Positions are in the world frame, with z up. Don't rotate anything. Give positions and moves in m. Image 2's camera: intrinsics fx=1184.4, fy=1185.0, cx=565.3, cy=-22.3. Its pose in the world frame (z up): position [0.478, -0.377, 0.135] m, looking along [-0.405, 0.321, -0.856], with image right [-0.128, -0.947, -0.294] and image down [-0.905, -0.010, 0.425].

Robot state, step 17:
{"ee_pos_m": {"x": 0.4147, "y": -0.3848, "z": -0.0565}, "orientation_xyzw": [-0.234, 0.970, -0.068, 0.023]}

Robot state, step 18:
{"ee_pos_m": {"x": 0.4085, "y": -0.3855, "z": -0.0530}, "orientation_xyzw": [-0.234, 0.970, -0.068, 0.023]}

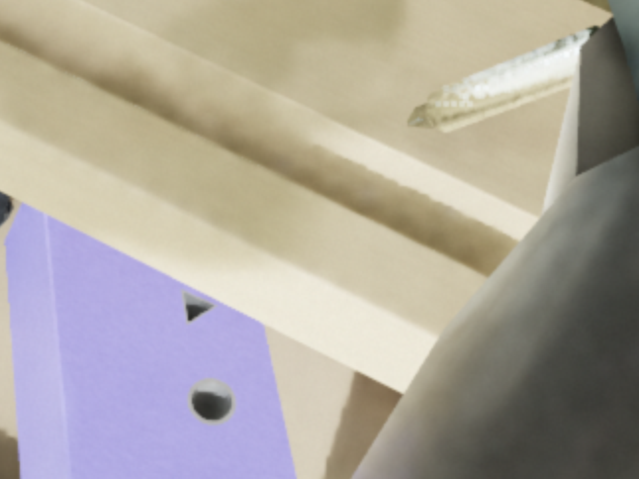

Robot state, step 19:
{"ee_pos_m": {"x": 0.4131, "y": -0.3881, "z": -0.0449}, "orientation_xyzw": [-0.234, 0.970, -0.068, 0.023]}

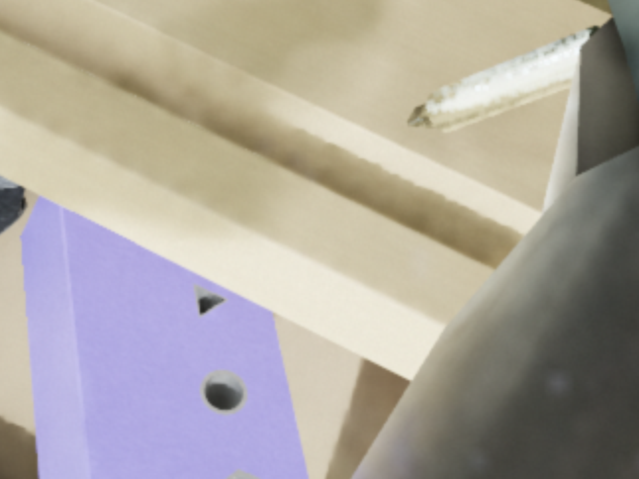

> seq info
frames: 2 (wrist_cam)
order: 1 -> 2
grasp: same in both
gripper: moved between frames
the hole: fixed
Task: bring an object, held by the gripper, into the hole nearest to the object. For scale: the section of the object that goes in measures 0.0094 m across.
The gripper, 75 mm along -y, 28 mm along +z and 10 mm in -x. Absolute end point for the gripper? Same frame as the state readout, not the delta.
{"x": 0.4031, "y": -0.4631, "z": -0.0169}
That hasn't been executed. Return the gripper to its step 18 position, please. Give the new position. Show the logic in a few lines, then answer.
Now at {"x": 0.4131, "y": -0.3881, "z": -0.0449}
Move by {"x": -0.0046, "y": 0.0026, "z": -0.0081}
x: 0.4131 - 0.0046 = 0.4085
y: -0.3881 + 0.0026 = -0.3855
z: -0.0449 - 0.0081 = -0.0530
So: {"x": 0.4085, "y": -0.3855, "z": -0.0530}
